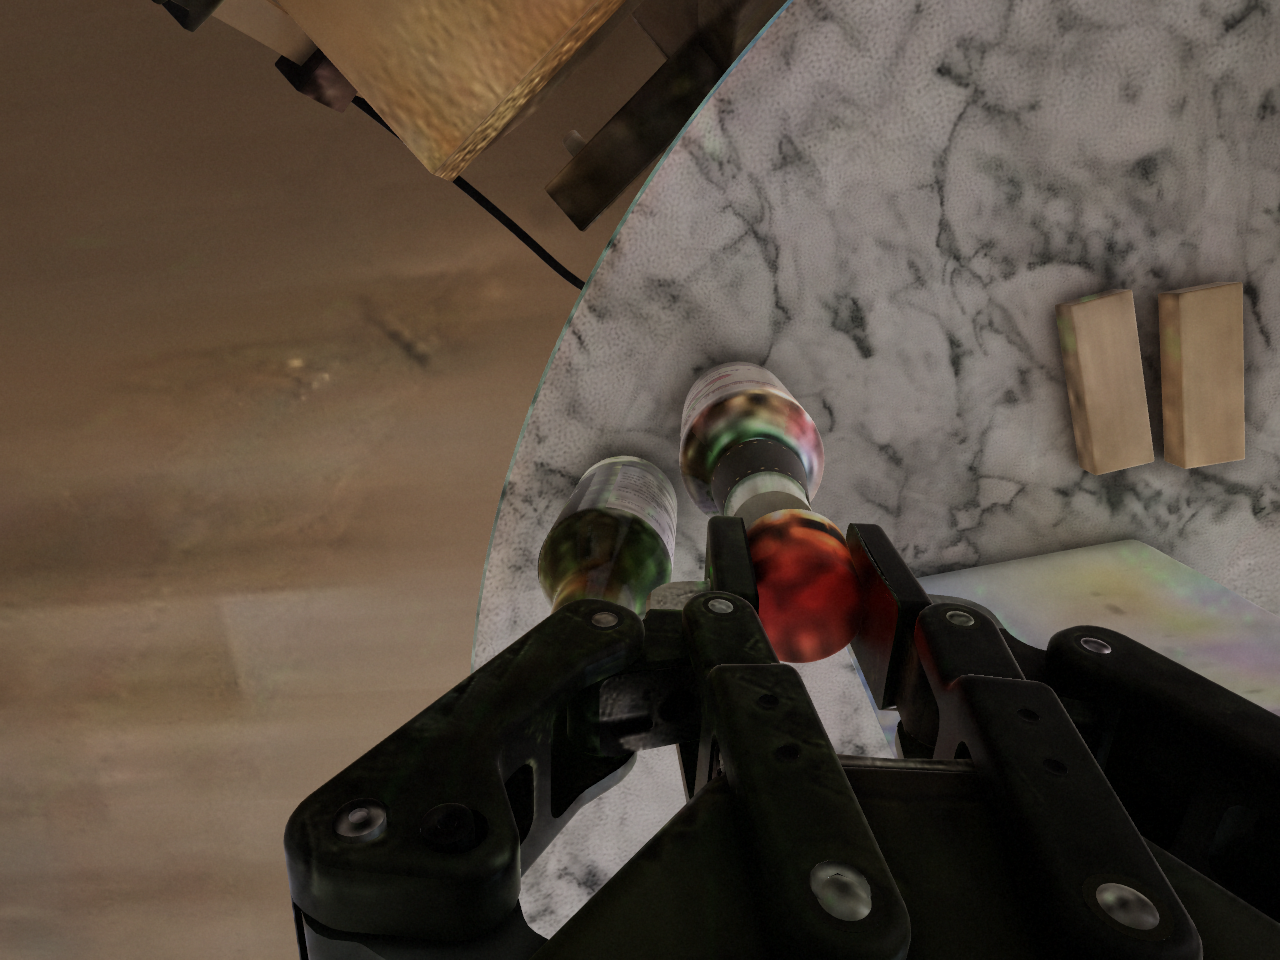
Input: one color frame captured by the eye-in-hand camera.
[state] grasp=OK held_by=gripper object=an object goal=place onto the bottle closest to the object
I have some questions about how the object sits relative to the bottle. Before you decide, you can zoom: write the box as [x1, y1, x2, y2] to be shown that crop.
[660, 420, 900, 660]
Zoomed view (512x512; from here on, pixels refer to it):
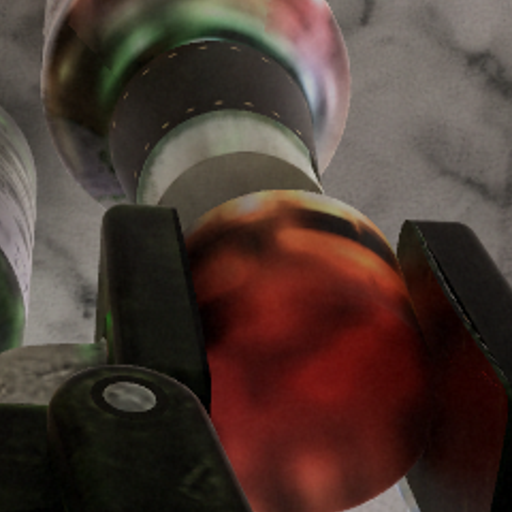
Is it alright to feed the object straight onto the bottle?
No. Swing the object's rear end 10.1° toward the viewer, pivoting on its leading end. Shift the object 1.7 mm to the left. Then guide it straight on.
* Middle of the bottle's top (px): [242, 241]
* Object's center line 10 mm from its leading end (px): [291, 351]
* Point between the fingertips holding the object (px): [273, 298]
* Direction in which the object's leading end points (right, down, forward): [0.04, -0.41, 0.91]
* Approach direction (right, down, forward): [0.07, -0.25, 0.97]
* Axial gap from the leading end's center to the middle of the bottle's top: 20.0 mm
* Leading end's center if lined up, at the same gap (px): [261, 304]
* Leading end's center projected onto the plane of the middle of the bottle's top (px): [256, 236]
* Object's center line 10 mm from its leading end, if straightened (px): [289, 334]
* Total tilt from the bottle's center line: 10.3°
